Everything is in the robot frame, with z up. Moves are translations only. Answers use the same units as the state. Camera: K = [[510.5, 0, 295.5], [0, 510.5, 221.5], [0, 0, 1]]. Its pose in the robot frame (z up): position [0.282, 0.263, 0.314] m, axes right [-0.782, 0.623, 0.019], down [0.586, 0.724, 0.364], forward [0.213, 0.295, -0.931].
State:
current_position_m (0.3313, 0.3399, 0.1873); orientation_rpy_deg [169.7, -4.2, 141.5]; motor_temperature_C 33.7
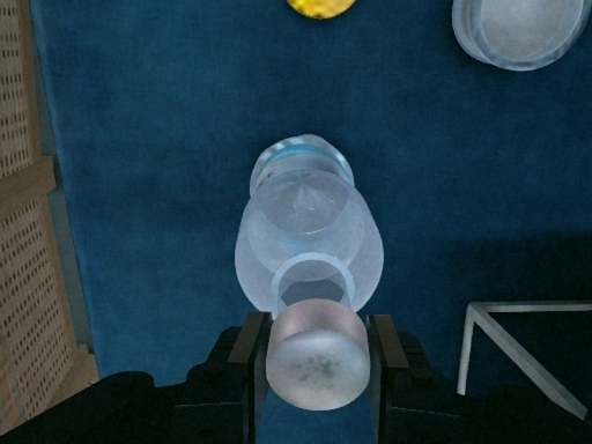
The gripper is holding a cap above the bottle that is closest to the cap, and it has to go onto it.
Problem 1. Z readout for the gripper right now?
0.1873 m

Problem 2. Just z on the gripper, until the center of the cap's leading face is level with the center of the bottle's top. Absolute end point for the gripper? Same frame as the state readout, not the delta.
(0.3313, 0.3399, 0.1557)
